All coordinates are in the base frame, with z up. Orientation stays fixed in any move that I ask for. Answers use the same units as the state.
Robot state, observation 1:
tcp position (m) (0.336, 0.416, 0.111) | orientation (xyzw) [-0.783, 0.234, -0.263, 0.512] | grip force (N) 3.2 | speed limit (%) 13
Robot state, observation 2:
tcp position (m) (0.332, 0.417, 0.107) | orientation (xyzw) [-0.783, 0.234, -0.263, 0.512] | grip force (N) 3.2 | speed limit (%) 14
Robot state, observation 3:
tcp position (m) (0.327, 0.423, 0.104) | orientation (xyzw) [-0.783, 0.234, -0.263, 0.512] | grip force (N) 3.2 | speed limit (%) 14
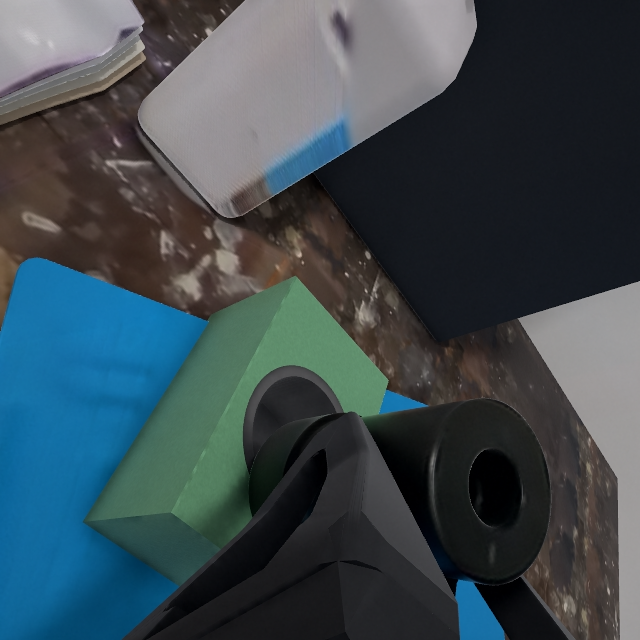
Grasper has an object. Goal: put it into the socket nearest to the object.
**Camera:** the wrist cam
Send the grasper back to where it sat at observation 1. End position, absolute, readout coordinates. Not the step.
(0.336, 0.416, 0.111)
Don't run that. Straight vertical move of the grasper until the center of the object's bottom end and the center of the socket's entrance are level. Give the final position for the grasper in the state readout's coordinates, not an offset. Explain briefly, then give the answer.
Now at (0.327, 0.423, 0.104)
Move by (0.000, 0.000, -0.006)
x: 0.327 + 0.000 = 0.327
y: 0.423 + 0.000 = 0.423
z: 0.104 - 0.006 = 0.098
Final answer: (0.327, 0.423, 0.098)
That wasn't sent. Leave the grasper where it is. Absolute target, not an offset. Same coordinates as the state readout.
(0.327, 0.423, 0.104)
